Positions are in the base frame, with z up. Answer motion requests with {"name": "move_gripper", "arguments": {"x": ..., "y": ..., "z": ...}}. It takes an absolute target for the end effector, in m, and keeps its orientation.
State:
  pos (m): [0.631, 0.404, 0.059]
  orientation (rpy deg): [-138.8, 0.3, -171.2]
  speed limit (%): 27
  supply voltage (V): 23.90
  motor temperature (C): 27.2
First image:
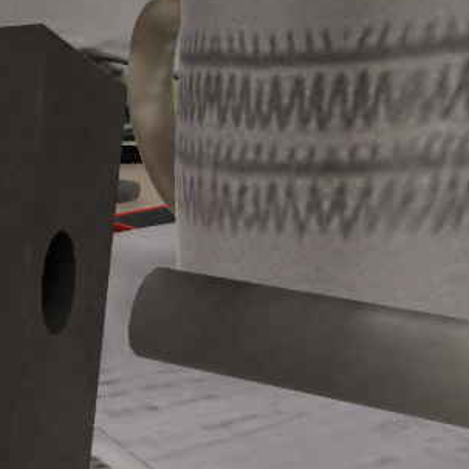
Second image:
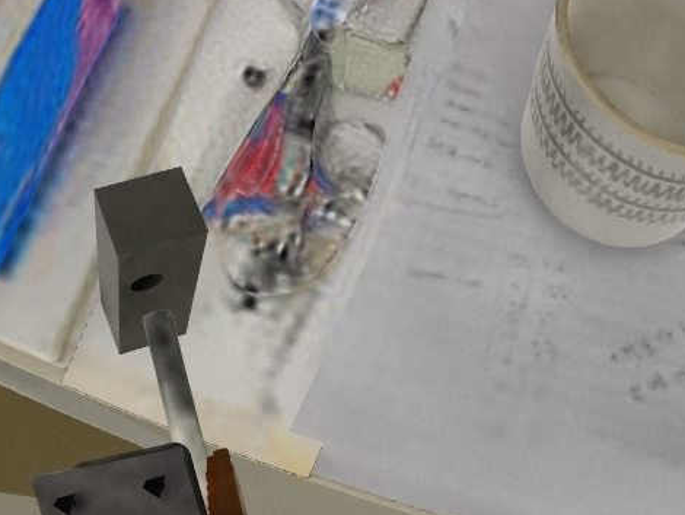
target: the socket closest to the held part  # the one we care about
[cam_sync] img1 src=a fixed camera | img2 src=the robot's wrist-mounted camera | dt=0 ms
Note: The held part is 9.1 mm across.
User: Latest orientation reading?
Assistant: [-138.8, 0.3, -171.2]

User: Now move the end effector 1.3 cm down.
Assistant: {"name": "move_gripper", "arguments": {"x": 0.631, "y": 0.404, "z": 0.046}}
